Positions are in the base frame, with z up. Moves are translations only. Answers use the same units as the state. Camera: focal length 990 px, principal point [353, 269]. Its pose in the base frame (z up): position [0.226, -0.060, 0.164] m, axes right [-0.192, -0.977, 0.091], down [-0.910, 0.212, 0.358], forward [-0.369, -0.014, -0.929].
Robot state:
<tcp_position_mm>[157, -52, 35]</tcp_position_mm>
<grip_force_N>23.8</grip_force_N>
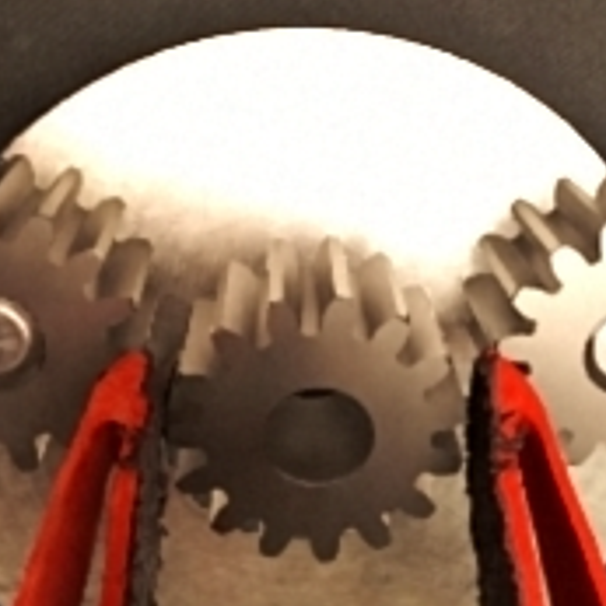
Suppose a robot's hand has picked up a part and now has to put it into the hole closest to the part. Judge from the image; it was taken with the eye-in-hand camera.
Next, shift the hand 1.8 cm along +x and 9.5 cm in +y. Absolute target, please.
[175, 43, 35]
